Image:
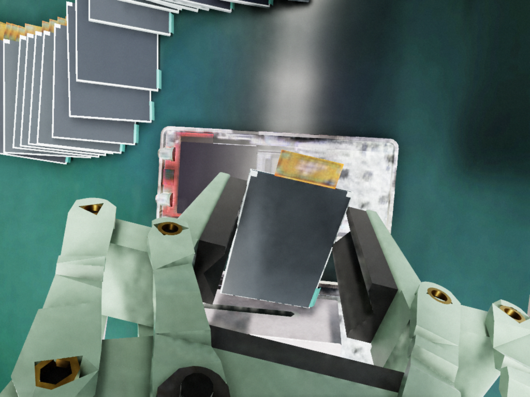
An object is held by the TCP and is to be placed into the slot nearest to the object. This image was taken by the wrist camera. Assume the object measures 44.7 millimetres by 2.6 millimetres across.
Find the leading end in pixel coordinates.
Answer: (267, 300)

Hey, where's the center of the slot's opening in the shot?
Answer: (248, 309)

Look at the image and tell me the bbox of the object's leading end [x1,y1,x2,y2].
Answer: [219, 292, 313, 308]

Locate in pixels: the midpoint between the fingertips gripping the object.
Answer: (291, 214)

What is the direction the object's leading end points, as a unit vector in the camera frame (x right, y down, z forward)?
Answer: [-0.23, 0.89, 0.39]

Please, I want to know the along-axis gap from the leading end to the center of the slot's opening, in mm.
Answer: 11

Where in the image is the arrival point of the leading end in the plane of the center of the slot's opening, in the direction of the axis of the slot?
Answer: (267, 317)

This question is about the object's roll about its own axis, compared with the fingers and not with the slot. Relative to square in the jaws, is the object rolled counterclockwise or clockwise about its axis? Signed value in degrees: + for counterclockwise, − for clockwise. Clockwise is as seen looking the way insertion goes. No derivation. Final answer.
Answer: 7

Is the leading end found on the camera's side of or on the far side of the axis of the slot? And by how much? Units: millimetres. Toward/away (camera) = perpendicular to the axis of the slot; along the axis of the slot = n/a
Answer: 5 mm to the camera's side

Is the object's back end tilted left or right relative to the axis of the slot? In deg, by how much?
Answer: 13° right

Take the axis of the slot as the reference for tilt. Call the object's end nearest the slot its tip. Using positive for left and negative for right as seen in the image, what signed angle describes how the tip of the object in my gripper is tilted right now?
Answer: 13°

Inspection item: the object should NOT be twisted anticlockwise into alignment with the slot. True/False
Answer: True

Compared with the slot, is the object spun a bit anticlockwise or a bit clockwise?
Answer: anticlockwise

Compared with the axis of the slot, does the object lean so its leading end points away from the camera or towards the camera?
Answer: Towards

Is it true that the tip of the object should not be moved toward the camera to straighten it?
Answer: Yes

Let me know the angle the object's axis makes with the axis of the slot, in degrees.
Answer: 14
